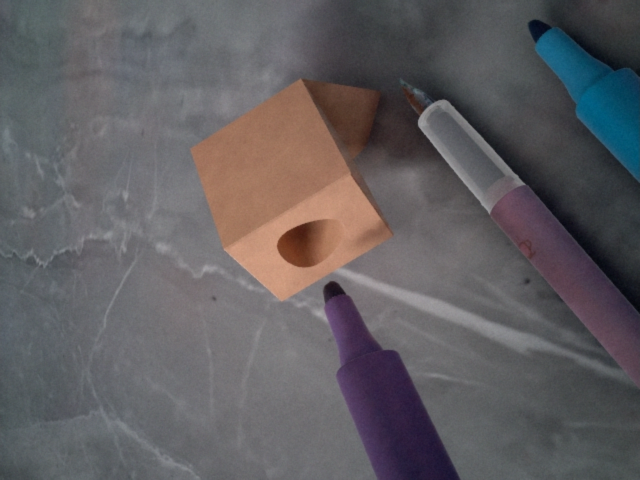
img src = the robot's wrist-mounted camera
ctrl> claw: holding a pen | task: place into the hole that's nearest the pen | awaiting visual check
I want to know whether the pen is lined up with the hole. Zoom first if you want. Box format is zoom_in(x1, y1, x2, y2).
zoom_in(190, 160, 510, 480)
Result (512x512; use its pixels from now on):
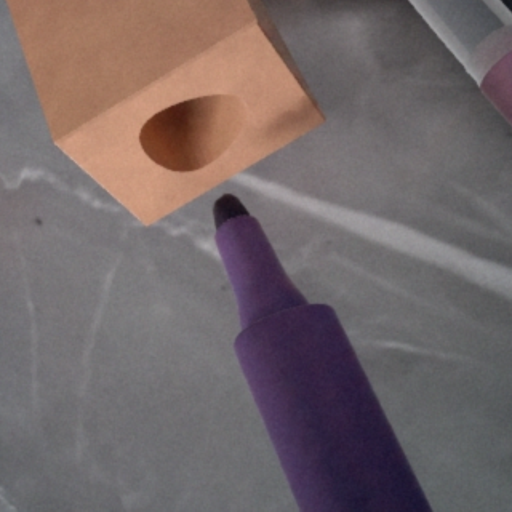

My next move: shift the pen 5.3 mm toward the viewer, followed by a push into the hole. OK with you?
Yes. It's already straight, so go ahead.
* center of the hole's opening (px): (194, 133)
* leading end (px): (222, 194)
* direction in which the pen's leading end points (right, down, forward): [-0.33, -0.72, 0.62]
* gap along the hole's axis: 9.2 mm
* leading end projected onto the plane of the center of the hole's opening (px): (203, 151)
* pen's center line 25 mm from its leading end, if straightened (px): (281, 326)
